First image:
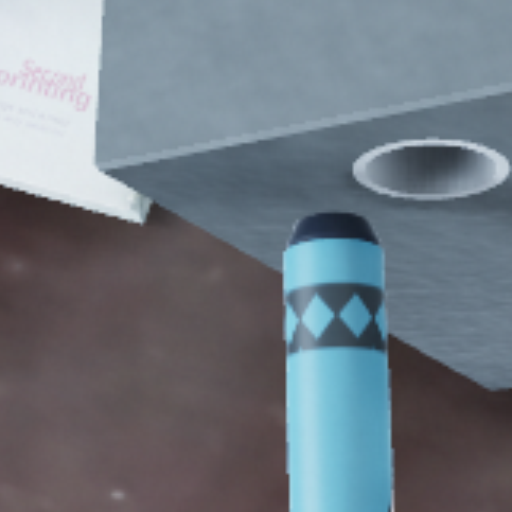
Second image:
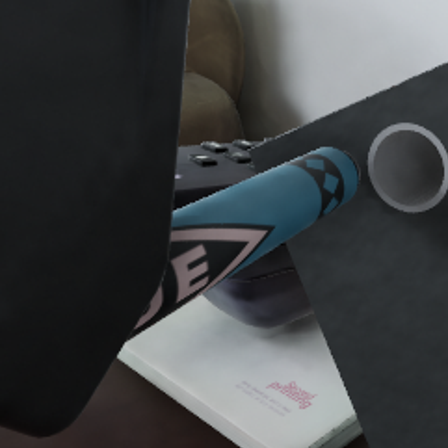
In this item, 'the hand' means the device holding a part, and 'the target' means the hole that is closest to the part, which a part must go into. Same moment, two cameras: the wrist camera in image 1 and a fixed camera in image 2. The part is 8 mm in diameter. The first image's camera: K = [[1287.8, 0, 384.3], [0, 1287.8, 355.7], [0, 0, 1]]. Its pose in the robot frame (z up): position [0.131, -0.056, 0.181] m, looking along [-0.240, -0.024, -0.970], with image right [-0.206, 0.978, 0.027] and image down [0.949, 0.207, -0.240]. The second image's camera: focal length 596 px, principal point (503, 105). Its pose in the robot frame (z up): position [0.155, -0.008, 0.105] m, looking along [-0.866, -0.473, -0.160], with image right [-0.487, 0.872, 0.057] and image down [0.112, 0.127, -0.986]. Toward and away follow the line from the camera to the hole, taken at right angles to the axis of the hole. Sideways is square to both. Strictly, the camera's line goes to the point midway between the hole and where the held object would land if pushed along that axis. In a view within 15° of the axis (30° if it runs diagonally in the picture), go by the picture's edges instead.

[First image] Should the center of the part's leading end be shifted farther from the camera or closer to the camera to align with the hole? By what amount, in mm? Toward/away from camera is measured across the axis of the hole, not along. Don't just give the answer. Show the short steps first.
The first image: leading end at (332, 217), hole at (431, 171)
The second image: leading end at (342, 170), hole at (408, 168)
Let g be the gap along the axis, d the offset away from the first image's camera, and s the offset to the right in the first image
s ≈ -8.0 mm
In the first image it looks 3.6 mm out along the axis: 0.93 g + 0.38 d + 0.02 s = 3.6
In the second image it looks -3.9 mm across the axis (down is positive): 0.86 d + 0.52 s = -3.9
Solving: g = 3.9 mm, d = 0.3 mm
=> 0.3 mm closer

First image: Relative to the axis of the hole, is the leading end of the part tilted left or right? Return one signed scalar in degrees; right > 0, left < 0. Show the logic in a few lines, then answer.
Leading end at (332, 217)
20 mm back along its center line: (340, 464)
If it were straight, that would be at (329, 463)
The difference has a component of 10.6 px right
At about 12.97 px/mm, that's 10.6 / 12.97 = 0.8 mm
Its tail end leans asin(0.8 / 20) = 2° that way, so its leading end points left
=> -2

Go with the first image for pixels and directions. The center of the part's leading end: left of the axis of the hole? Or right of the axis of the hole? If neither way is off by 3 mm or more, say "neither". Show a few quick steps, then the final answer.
Leading end at (332, 217), hole at (431, 171)
Gap along the axis ≈ 3.9 mm
Pushed straight in, it lands at (333, 172)
Its miss has a component of 97.9 px left
Scale that way ≈ 12.32 px/mm
Offset = 97.9 / 12.32 = 7.9 mm
=> left
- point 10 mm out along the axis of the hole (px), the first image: (431, 289)
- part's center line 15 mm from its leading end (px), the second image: (273, 207)
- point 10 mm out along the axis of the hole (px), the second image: (371, 187)
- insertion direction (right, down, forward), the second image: [0.30, -0.14, 0.94]
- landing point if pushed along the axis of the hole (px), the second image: (357, 164)
